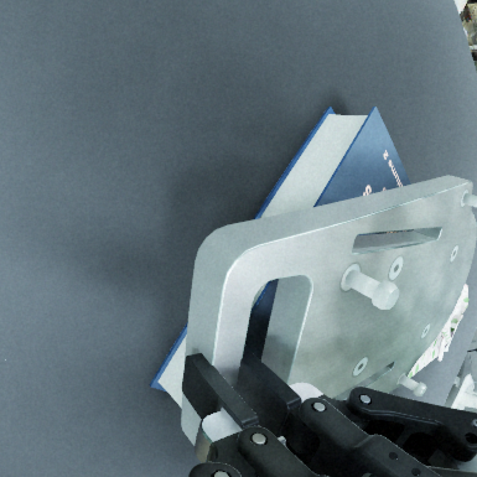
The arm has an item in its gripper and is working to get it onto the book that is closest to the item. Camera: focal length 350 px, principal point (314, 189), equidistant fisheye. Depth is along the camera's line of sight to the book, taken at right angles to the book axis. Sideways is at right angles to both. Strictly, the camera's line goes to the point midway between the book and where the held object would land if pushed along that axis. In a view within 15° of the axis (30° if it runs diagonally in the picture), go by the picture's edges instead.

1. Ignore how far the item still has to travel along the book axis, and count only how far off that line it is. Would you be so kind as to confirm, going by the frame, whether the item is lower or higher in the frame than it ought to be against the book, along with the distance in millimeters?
Higher, 10.9 mm

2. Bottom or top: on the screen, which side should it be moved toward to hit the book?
bottom

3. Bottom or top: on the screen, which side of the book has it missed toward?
top

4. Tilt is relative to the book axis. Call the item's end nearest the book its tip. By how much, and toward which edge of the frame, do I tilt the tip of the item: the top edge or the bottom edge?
6.7° toward the bottom edge

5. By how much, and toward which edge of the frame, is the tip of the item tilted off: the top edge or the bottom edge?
6.7° toward the top edge

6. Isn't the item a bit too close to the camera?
Yes

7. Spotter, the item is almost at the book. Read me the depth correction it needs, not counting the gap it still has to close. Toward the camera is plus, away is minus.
-16.2 mm
